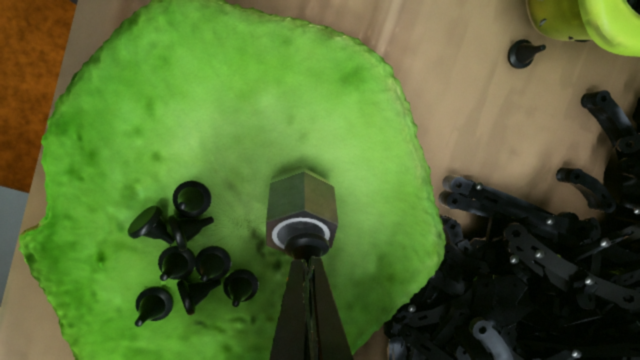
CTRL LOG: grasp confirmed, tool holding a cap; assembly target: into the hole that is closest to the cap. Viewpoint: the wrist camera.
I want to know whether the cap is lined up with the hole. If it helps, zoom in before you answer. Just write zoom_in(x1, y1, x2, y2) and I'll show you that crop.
zoom_in(250, 190, 360, 300)
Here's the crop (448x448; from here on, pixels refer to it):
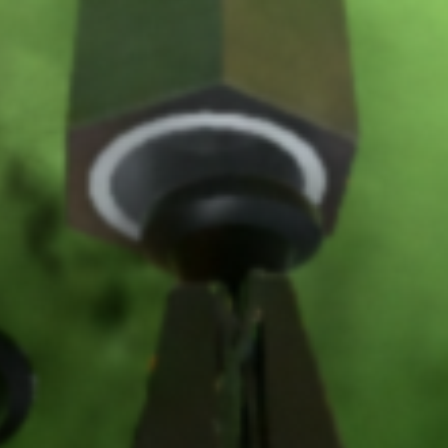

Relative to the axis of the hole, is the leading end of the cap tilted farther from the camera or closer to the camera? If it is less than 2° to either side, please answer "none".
closer
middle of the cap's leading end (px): (230, 215)
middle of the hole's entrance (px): (208, 187)
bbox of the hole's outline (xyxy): [109, 126, 305, 241]
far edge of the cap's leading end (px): (230, 257)
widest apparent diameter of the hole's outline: 196 px
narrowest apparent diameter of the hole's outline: 115 px
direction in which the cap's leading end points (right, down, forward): [-0.05, -0.76, 0.65]
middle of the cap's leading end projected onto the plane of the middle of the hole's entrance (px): (230, 188)
